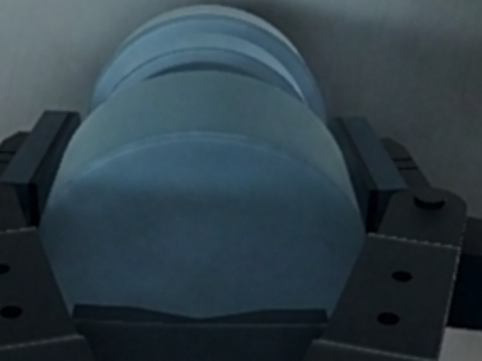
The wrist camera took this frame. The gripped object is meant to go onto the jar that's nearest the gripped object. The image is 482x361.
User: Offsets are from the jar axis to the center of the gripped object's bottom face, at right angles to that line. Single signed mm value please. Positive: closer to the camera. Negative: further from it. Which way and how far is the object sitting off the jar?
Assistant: -6
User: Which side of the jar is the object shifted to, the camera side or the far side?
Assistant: The far side, 6 mm.
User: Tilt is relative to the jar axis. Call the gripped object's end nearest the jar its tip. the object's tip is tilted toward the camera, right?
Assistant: yes
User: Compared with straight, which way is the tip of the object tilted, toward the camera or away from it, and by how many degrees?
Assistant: Toward the camera, 12°
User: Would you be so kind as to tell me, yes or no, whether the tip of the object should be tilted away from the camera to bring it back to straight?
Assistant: Yes
